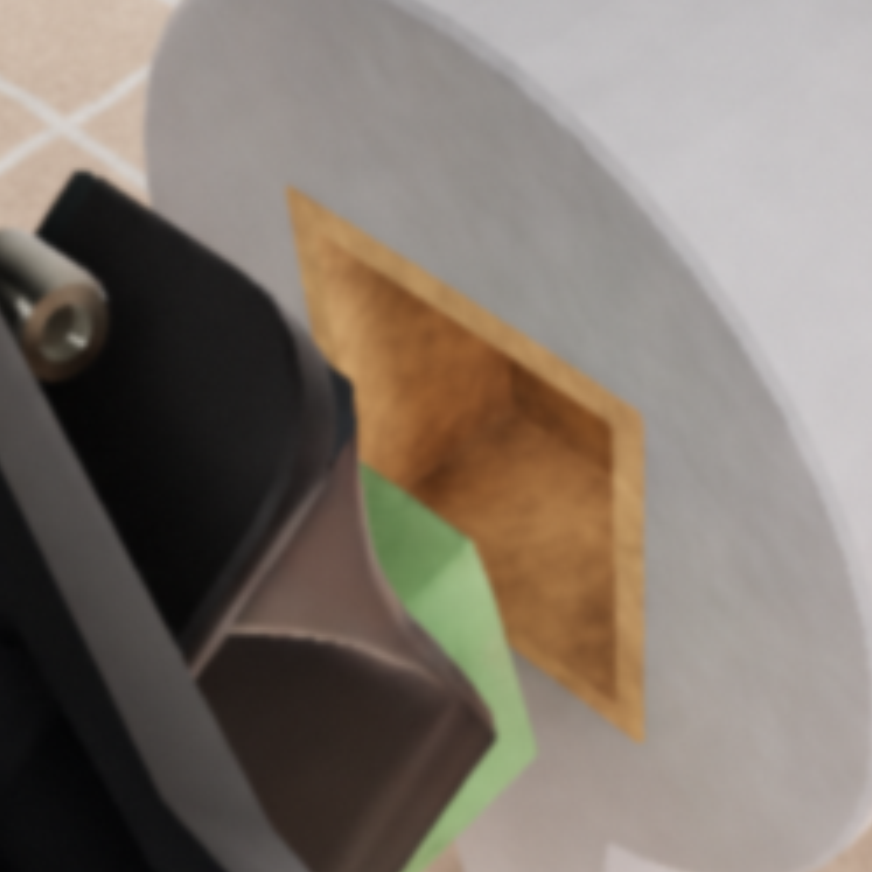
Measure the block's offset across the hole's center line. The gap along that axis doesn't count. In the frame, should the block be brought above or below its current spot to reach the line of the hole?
Above

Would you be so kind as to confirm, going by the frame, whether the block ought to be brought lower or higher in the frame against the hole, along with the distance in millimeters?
Higher, 1.0 mm

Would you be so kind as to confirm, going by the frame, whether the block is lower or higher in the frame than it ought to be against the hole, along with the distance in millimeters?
Lower, 1.0 mm

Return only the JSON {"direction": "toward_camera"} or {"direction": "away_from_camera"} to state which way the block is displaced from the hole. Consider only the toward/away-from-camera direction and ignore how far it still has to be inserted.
{"direction": "away_from_camera"}

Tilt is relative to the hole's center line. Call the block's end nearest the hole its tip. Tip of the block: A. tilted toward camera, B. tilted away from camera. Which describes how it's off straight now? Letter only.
A

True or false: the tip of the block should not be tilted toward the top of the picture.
True

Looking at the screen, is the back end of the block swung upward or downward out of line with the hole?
downward
